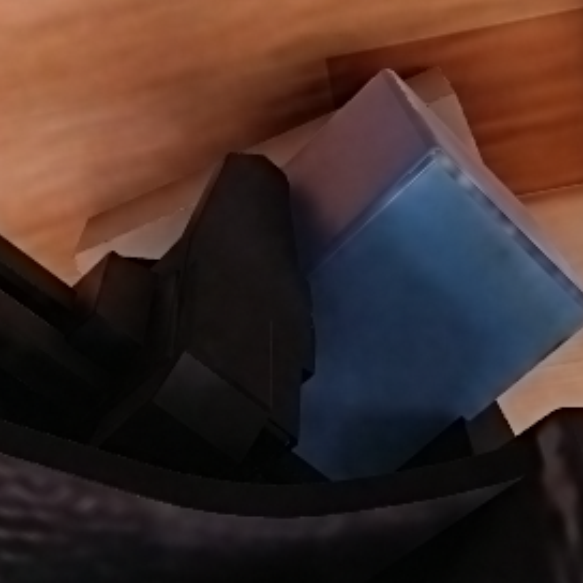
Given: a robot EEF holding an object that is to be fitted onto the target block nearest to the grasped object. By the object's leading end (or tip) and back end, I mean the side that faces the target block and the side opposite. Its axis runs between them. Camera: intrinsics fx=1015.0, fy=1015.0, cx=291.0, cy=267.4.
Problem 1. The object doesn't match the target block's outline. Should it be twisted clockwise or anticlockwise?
clockwise
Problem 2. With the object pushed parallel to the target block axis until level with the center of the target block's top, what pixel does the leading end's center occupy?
(294, 258)
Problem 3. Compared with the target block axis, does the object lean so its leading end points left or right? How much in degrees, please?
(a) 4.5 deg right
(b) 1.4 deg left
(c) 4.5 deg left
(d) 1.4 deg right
c
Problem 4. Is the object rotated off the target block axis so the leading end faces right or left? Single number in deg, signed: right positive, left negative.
-4.5
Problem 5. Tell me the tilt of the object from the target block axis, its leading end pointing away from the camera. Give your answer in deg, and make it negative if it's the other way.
-1.5
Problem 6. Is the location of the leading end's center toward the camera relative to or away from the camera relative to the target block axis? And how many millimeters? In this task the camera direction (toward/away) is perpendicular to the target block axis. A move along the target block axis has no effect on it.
0 mm
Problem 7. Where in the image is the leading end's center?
(295, 290)
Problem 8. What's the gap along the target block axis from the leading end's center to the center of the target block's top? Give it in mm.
10 mm
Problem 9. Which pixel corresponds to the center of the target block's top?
(298, 260)
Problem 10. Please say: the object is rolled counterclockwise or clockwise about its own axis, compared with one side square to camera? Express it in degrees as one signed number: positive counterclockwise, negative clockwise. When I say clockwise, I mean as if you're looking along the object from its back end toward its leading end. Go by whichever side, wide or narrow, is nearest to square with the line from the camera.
34.6
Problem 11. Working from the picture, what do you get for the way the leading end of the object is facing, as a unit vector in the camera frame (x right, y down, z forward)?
[-0.10, -0.45, 0.89]
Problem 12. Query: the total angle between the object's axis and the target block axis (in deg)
4.7
